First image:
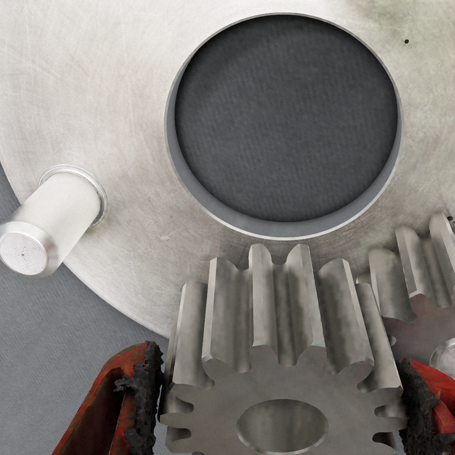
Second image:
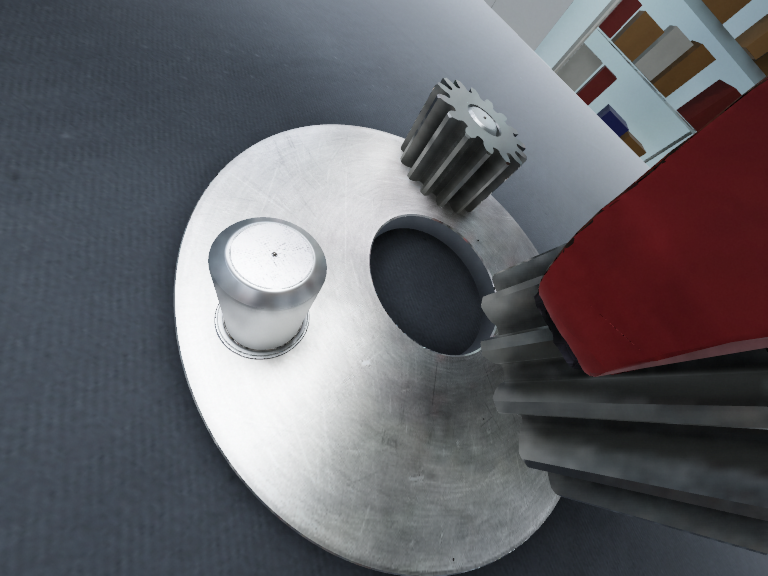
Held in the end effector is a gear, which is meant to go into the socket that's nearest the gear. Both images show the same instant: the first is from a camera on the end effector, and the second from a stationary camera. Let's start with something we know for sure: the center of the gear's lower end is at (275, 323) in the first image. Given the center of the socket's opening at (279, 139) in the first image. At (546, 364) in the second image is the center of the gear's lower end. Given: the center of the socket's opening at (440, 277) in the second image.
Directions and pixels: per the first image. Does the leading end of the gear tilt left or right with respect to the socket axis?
left
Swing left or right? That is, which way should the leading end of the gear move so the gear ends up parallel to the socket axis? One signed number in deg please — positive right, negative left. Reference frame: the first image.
+7.8
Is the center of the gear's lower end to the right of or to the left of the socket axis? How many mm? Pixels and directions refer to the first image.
right, 5 mm
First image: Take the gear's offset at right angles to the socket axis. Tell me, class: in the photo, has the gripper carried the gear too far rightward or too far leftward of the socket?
It has carried it too far rightward.
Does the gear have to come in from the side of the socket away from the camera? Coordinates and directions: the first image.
Yes
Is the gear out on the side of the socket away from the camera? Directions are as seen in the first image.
Yes
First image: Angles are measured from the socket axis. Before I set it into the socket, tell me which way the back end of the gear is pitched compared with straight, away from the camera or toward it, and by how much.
Away from the camera by 2.5°
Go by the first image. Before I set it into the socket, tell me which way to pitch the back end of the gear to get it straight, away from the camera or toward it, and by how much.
Toward the camera by 2.5°
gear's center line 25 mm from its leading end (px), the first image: (282, 428)
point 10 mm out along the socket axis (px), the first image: (275, 157)
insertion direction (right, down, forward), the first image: [0.16, -0.51, 0.84]
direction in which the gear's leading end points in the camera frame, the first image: [0.03, -0.56, 0.83]
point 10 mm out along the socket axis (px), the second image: (461, 262)
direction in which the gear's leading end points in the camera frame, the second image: [-0.55, 0.34, 0.76]
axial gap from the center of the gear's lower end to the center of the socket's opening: 24 mm
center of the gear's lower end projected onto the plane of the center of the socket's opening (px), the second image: (465, 377)
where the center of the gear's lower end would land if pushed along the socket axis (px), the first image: (283, 260)
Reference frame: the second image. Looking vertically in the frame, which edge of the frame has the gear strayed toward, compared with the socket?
The bottom edge
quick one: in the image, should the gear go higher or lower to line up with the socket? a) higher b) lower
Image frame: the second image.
a
